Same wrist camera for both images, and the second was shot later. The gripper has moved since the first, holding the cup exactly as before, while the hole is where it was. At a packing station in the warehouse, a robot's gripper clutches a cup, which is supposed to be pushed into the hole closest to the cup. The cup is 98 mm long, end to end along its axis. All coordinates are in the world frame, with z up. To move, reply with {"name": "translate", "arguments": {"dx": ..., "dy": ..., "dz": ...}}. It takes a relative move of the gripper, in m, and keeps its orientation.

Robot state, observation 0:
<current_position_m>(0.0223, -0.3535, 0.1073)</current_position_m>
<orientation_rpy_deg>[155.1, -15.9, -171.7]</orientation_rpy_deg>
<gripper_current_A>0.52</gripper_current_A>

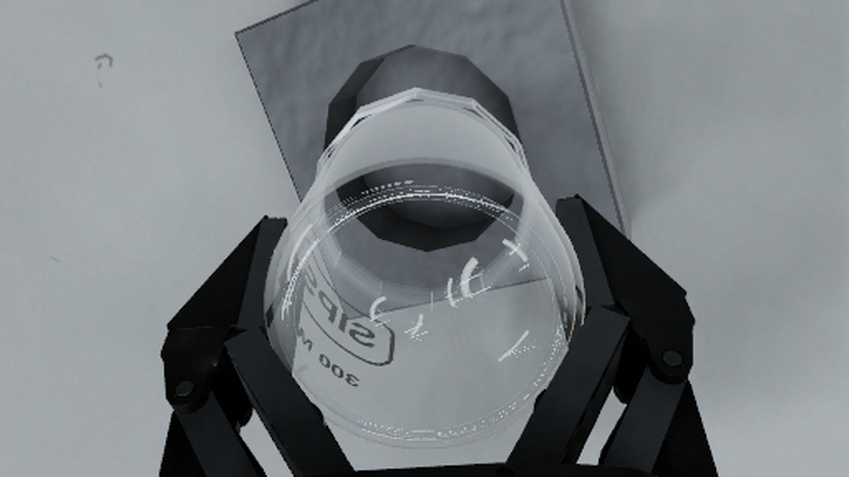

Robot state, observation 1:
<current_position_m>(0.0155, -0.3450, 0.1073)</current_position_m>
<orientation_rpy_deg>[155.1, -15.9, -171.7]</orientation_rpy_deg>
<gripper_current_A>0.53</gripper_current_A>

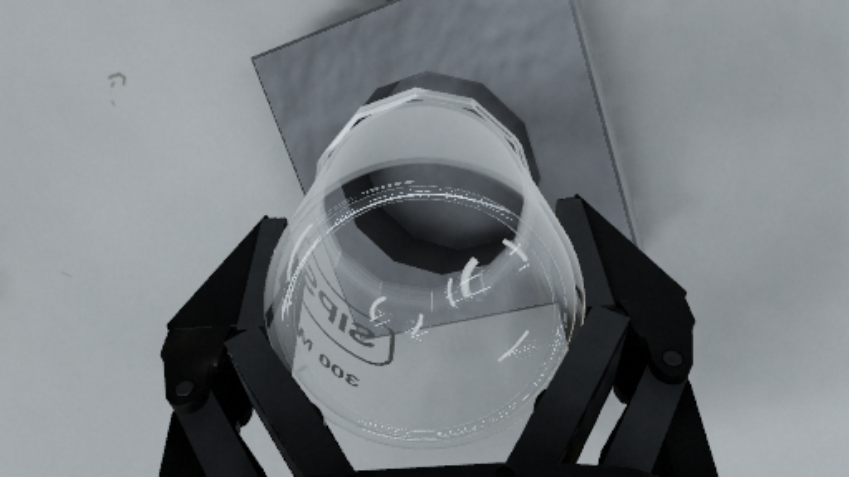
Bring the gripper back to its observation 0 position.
{"name": "translate", "arguments": {"dx": 0.0068, "dy": -0.0085, "dz": 0.0000}}
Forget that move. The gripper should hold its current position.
{"name": "translate", "arguments": {"dx": 0.0000, "dy": 0.0000, "dz": 0.0000}}
